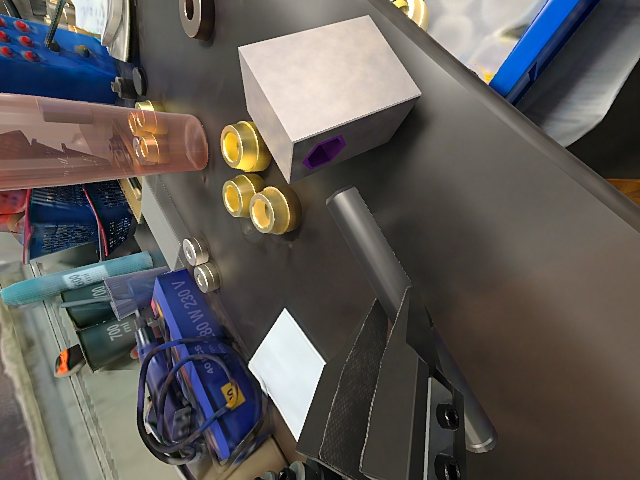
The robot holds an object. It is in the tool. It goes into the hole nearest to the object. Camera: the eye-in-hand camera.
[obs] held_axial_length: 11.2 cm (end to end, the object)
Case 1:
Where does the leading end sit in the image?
(340, 193)

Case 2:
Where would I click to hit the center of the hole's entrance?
(324, 153)

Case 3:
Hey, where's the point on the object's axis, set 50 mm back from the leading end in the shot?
(397, 294)

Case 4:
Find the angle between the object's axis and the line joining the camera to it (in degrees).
75°

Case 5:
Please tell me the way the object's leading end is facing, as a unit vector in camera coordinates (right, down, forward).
[-0.47, -0.87, 0.14]

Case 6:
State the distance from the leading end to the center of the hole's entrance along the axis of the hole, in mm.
20 mm

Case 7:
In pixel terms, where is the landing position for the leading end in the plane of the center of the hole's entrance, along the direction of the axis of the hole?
(318, 157)

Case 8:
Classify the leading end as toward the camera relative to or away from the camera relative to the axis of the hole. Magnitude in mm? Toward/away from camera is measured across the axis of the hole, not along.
0 mm

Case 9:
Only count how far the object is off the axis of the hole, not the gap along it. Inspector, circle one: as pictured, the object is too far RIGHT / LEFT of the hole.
Left

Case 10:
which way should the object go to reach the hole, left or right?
right
